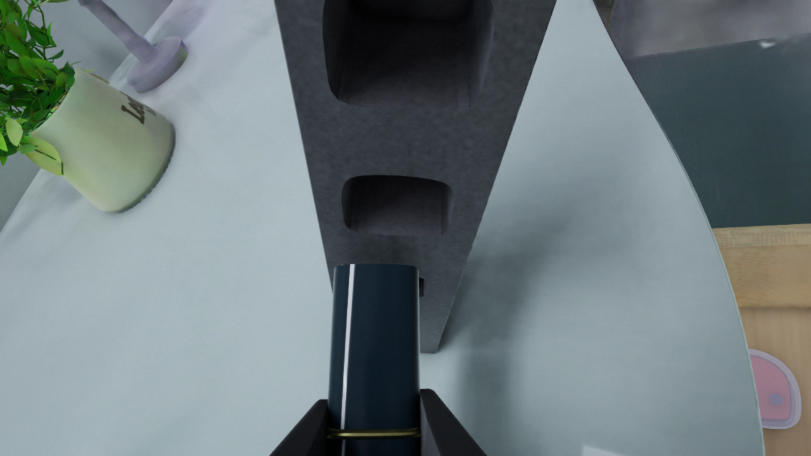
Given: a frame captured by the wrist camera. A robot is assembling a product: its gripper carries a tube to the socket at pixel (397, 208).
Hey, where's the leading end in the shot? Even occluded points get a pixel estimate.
(376, 271)
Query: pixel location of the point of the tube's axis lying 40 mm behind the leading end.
(373, 444)
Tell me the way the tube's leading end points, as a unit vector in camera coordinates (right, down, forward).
[0.00, -0.95, 0.33]
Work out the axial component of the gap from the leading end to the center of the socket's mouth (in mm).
6.1 mm
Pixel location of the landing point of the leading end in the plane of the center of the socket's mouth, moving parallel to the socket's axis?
(378, 250)
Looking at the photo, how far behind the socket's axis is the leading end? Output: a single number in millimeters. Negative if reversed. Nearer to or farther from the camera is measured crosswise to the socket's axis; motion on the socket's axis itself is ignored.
+19.6
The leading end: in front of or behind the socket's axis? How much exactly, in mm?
Behind, 19.6 mm
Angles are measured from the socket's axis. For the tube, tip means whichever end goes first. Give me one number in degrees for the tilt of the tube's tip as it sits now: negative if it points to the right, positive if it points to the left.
+4°
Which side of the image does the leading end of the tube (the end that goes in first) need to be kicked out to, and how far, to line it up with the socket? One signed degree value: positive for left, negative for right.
-4°
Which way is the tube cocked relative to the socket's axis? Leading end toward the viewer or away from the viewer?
Toward
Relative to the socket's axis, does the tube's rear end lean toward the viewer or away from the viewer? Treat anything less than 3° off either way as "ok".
Away
